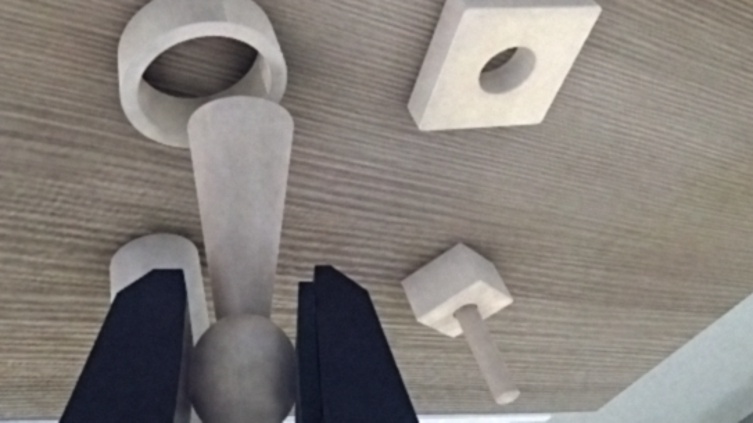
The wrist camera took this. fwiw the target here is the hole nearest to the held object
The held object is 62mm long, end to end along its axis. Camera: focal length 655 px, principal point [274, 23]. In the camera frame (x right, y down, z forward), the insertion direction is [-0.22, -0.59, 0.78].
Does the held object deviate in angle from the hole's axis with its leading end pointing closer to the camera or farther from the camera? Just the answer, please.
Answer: closer

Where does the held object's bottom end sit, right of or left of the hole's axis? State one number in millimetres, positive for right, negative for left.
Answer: +6

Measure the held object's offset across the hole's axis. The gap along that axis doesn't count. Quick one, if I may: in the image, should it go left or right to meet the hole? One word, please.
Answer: left

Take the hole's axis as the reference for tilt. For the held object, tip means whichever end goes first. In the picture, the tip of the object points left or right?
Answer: right

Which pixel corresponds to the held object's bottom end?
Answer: [240, 126]

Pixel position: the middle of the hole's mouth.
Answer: [206, 90]

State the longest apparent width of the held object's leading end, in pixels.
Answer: 106 px

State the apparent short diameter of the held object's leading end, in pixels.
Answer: 60 px

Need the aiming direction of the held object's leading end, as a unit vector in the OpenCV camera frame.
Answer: [-0.04, -0.73, 0.68]

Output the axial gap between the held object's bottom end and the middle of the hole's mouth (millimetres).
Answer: 14 mm

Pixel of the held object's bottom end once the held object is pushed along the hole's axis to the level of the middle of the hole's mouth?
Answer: [230, 86]

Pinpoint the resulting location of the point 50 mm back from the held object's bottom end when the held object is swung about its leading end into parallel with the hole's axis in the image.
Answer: [294, 333]

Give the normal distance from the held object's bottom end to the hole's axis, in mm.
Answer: 6 mm
